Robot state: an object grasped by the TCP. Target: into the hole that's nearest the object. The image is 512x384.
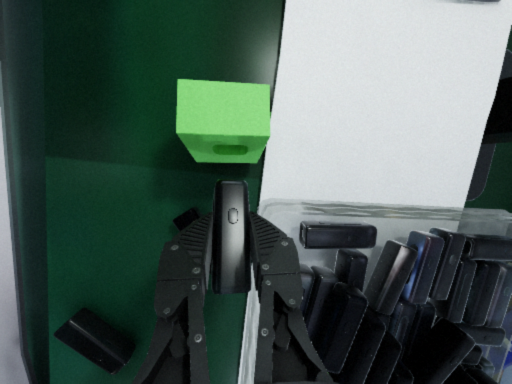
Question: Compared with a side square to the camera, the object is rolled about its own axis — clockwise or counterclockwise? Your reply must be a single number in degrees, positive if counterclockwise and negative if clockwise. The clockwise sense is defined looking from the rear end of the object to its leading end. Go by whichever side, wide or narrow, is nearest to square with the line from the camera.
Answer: -7
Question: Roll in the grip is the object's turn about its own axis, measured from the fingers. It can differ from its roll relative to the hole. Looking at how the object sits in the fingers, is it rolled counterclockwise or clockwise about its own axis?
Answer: Clockwise
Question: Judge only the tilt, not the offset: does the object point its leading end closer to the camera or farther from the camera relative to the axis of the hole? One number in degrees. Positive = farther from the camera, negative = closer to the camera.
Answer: 15
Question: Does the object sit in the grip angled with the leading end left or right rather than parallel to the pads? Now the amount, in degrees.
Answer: 0 deg
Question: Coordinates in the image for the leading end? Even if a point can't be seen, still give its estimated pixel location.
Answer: [230, 184]
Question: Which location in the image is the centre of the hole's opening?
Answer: [230, 150]
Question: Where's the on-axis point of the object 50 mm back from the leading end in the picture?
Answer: [230, 234]
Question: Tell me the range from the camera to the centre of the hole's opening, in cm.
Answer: 21.1 cm
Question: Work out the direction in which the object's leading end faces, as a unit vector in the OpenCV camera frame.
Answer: [-0.05, -0.93, 0.35]
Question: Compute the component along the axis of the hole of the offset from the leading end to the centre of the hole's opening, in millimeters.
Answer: 34.2 mm
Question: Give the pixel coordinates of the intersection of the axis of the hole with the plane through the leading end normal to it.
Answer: [230, 183]
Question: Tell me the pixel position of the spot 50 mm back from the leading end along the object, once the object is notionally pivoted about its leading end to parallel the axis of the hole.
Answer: [230, 235]
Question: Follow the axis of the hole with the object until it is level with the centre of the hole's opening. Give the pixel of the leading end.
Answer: [230, 150]
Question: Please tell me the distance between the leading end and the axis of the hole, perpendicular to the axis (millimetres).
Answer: 0.2 mm
